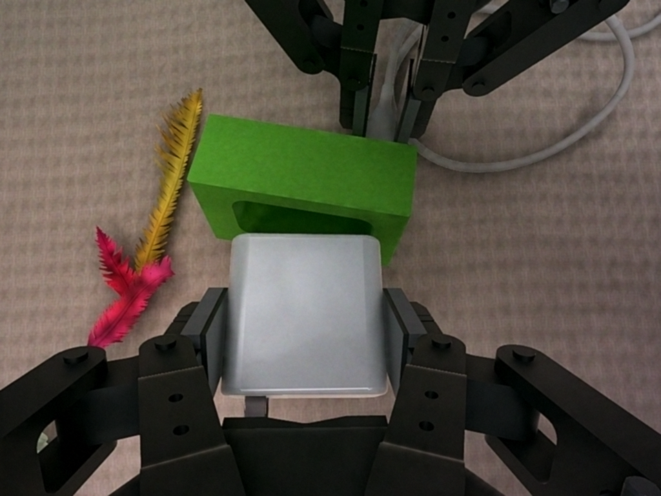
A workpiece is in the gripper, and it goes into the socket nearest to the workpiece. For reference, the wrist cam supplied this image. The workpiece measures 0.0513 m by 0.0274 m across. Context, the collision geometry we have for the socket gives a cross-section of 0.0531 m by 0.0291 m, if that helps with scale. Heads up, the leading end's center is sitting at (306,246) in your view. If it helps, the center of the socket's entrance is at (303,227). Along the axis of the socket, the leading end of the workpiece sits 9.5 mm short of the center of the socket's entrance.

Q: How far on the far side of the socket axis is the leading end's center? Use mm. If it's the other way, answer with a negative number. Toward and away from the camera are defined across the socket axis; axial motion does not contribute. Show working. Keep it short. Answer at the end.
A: Leading end at (306,246), socket at (303,227)
Gap along the axis ≈ 9.5 mm
Pushed straight in, it lands at (311,223)
Its miss has a component of 5.7 px closer to the camera
Scale that way ≈ 1.14 px/mm
Offset = 5.7 / 1.14 = 5.0 mm
Final answer: -5.0

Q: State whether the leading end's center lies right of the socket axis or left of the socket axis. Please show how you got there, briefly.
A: Leading end at (306,246), socket at (303,227)
Gap along the axis ≈ 9.5 mm
Pushed straight in, it lands at (311,223)
Its miss has a component of 7.0 px right
Scale that way ≈ 2.65 px/mm
Offset = 7.0 / 2.65 = 2.6 mm
Final answer: Right

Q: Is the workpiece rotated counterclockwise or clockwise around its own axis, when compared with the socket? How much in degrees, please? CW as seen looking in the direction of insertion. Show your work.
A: Across its leading end, its midline runs from (235,245) to (375,247)
Matched to the socket, that would run from (236,246) to (376,247)
So it's rolled about 2° clockwise
Final answer: Clockwise, 2°

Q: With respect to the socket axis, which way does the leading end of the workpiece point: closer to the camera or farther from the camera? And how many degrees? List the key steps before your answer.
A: If it were straight, the workpiece would be seen about 67° from end-on
It's seen about 69° from end-on
Its rear end leans 69 - 67 = 2° farther from the camera, so its leading end points closer to the camera
Final answer: Closer, 2°

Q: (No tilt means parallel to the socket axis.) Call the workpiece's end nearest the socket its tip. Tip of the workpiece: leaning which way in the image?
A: Left

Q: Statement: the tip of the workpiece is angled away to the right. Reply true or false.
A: false
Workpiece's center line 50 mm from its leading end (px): (304,390)
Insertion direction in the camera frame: [0.16, -0.90, 0.40]
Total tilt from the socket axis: 10°
